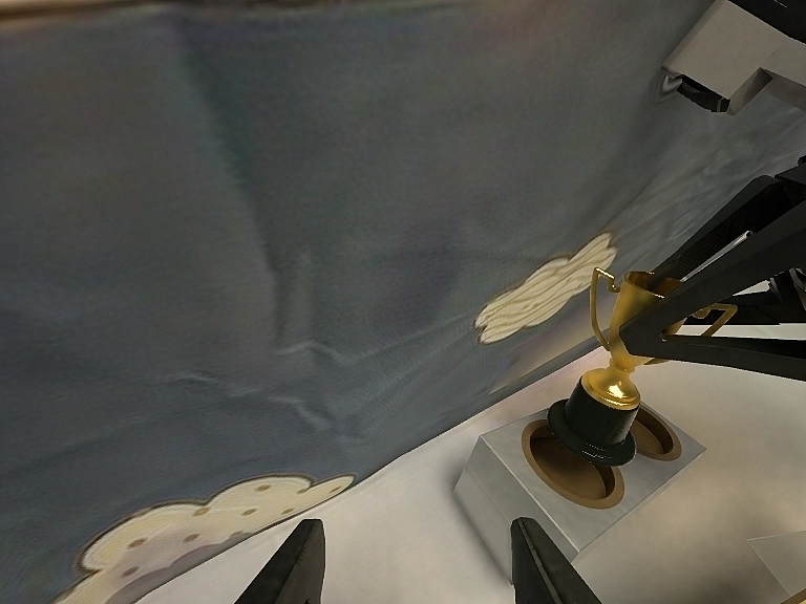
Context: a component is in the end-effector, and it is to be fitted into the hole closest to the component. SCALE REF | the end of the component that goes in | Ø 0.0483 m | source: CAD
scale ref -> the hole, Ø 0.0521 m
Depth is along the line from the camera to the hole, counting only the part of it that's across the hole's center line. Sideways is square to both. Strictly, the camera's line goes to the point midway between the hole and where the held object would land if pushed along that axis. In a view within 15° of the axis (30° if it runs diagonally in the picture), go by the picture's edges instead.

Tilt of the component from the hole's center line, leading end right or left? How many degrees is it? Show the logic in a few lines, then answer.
Leading end at [589, 430]
50 mm back along its center line: [622, 363]
If it were straight, that would be at [633, 364]
The difference has a component of 9.7 px left
At about 2.27 px/mm, that's 9.7 / 2.27 = 4.3 mm
Its tail end leans asin(4.3 / 50) = 5° that way, so its leading end points right
Answer: right, 5 degrees
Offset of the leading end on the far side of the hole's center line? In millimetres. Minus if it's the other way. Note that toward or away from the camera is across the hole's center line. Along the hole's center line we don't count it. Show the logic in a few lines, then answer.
Leading end at [589, 430], hole at [571, 459]
Gap along the axis ≈ 26.5 mm
Pushed straight in, it lands at [569, 459]
Its miss has a component of 1.3 px to the near side
Scale that way ≈ 1.02 px/mm
Offset = 1.3 / 1.02 = 1.3 mm
Answer: -1.3
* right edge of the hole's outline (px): [613, 490]
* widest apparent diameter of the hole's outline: 100 px
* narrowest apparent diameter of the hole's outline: 53 px
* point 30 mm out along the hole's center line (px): [593, 425]
